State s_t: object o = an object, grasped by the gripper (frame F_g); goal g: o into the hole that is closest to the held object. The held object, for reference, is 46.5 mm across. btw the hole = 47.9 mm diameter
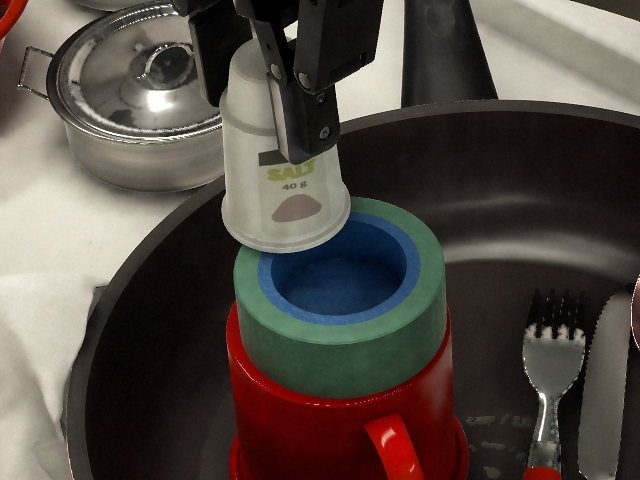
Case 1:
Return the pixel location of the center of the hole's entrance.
[338, 266]

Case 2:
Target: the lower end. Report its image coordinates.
[286, 209]

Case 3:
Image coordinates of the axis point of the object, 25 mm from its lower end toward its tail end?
[280, 157]

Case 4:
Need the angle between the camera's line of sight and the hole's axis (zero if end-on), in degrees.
45.9 deg

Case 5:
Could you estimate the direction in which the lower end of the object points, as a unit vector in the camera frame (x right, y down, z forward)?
[0.07, 0.73, 0.68]

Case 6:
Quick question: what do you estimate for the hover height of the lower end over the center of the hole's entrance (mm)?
1.2 mm

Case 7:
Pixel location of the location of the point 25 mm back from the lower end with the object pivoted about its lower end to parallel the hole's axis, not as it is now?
[281, 157]

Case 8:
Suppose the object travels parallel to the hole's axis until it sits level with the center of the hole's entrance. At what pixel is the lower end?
[286, 211]

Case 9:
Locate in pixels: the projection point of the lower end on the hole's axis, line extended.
[338, 264]

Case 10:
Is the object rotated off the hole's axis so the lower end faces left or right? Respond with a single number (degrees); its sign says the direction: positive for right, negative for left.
+0.1

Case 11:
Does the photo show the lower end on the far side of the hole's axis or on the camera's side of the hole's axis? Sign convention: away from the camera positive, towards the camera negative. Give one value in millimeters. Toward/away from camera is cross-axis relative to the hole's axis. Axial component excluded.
+30.8

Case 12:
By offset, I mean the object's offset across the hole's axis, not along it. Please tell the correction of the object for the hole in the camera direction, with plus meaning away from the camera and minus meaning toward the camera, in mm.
-30.8 mm

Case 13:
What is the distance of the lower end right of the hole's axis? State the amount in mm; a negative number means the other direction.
-16.8

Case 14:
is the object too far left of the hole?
yes

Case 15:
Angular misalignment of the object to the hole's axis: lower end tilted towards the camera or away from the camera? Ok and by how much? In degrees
Towards, 0.2 deg

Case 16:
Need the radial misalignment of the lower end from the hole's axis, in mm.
35.1 mm
